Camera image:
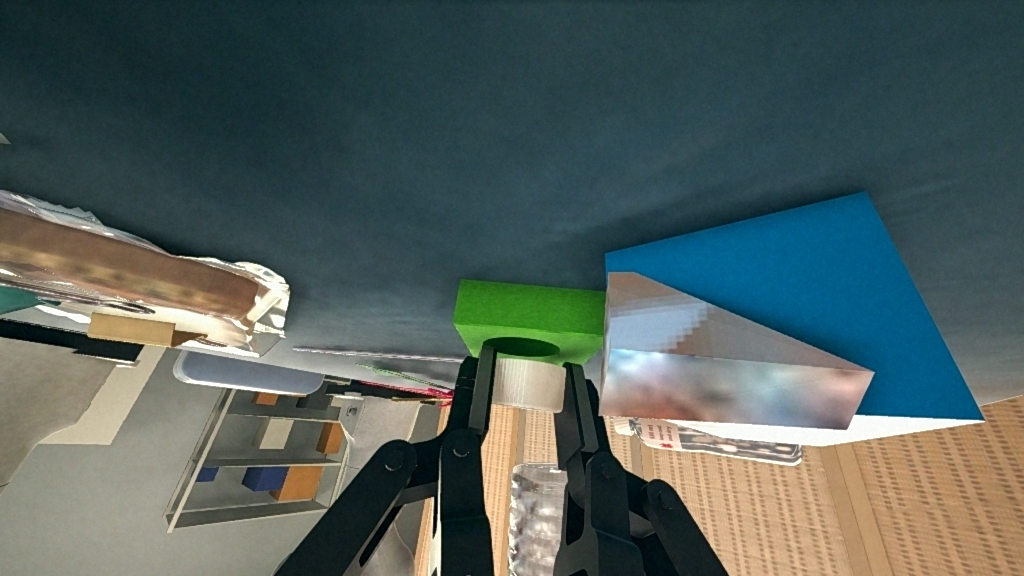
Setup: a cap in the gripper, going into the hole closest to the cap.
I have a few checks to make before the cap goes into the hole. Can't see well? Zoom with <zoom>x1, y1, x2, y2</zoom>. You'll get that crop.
<zoom>440, 290, 590, 440</zoom>
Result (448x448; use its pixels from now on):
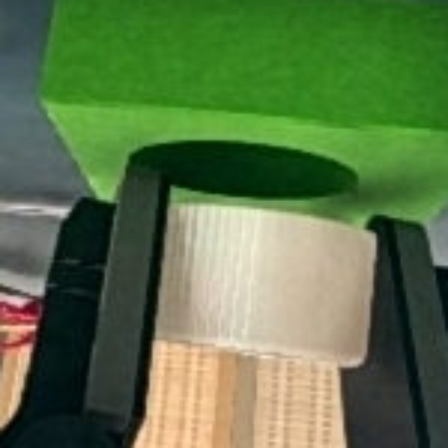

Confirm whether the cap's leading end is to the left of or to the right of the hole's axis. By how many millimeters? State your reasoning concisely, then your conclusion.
Leading end at [263, 223], hole at [242, 173]
Gap along the axis ≈ 6.5 mm
Pushed straight in, it lands at [266, 180]
Its miss has a component of 24.6 px to the right
Scale that way ≈ 6.75 px/mm
Offset = 24.6 / 6.75 = 3.6 mm
Answer: Right, 3.6 mm

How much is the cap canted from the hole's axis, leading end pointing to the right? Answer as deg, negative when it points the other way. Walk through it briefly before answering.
Leading end at [263, 223]
10 mm back along its center line: [256, 295]
If it were straight, that would be at [258, 295]
The difference has a component of 2.4 px to the left
At about 7.03 px/mm, that's 2.4 / 7.03 = 0.3 mm
Its back end leans asin(0.3 / 10) = 2° that way, so its leading end points to the right
Answer: 2

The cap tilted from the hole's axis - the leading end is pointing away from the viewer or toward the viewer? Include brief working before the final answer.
If it were straight, the cap would be seen about 79° from end-on
It's seen about 83° from end-on
Its back end leans 83 - 79 = 4° away from the viewer, so its leading end points toward the viewer
Answer: Toward

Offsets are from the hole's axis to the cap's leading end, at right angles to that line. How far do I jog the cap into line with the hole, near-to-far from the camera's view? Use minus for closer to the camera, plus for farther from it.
-3.1 mm

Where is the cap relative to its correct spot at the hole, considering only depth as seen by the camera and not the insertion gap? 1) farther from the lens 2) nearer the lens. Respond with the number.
1
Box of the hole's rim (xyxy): [127, 140, 359, 199]
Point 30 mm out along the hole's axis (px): [224, 395]
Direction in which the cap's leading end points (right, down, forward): [0.12, -0.93, 0.36]
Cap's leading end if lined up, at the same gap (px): [239, 217]
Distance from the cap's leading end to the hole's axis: 4.8 mm
